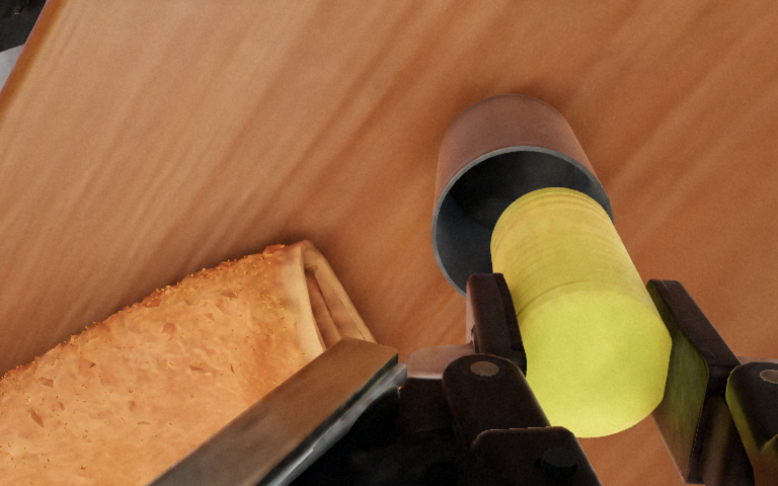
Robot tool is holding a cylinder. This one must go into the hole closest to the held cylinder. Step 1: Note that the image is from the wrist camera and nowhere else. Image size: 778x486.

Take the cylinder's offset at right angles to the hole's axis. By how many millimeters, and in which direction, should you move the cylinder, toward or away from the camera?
4 mm toward the camera
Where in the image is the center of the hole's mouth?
x=521, y=234
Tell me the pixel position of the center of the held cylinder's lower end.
x=552, y=245
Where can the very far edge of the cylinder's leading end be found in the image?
x=565, y=300
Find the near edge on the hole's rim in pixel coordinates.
x=502, y=153
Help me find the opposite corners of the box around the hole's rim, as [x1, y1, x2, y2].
[436, 151, 608, 311]
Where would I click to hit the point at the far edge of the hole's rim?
x=539, y=309
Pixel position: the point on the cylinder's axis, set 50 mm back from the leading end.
x=581, y=342
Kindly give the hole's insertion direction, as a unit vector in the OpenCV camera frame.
[0.08, -0.37, 0.93]
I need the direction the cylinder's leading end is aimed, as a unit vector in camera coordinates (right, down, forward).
[0.07, -0.36, 0.93]
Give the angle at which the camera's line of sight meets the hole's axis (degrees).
21°
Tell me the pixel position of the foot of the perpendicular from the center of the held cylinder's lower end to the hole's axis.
x=522, y=236
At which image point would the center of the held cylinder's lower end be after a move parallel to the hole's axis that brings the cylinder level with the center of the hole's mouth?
x=551, y=243
